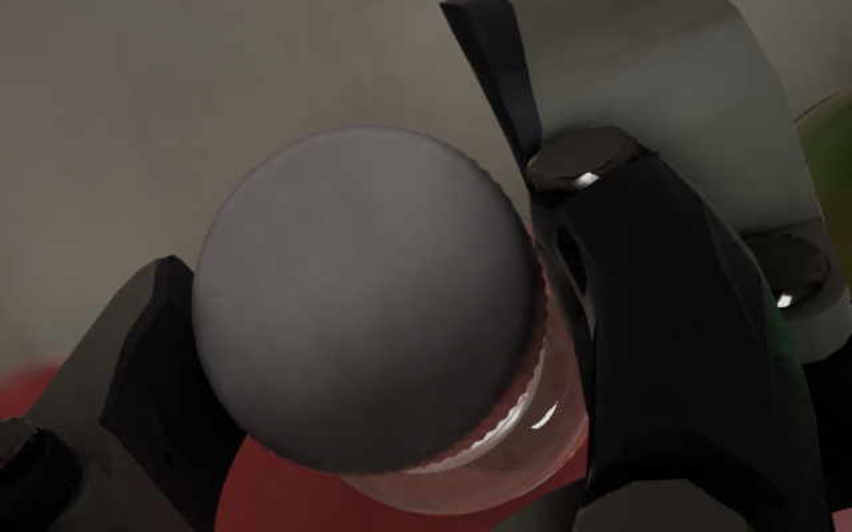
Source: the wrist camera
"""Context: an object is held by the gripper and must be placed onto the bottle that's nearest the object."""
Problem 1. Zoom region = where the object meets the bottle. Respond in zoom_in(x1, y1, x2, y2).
zoom_in(230, 42, 720, 532)
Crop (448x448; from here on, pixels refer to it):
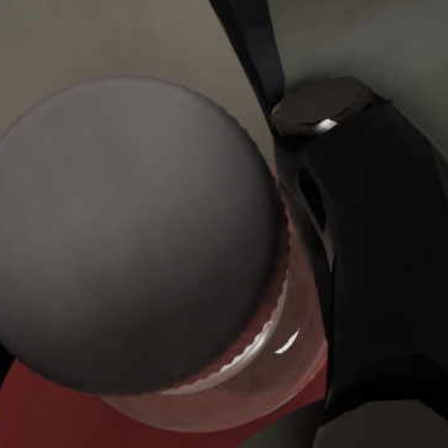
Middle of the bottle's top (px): [162, 271]
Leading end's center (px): [145, 244]
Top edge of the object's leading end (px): [146, 105]
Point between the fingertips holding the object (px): [122, 168]
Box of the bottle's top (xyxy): [53, 160, 276, 389]
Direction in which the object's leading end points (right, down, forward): [0.20, 0.16, 0.97]
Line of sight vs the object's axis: 15 deg
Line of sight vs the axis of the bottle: 14 deg
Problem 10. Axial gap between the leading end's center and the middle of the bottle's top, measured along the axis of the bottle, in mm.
Can't tell exactly when looking along the axis: roughly 20 to 35 mm. A look from the side would help.
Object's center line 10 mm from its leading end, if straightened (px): [127, 234]
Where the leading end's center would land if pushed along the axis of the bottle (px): [181, 262]
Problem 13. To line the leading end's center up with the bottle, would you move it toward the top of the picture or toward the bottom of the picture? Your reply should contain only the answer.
Down
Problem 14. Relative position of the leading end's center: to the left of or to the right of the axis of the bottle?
Right
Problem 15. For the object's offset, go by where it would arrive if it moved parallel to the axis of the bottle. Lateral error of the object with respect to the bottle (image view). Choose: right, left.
Right
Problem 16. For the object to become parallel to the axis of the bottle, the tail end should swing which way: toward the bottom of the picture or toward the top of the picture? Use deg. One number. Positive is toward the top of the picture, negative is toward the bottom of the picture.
1
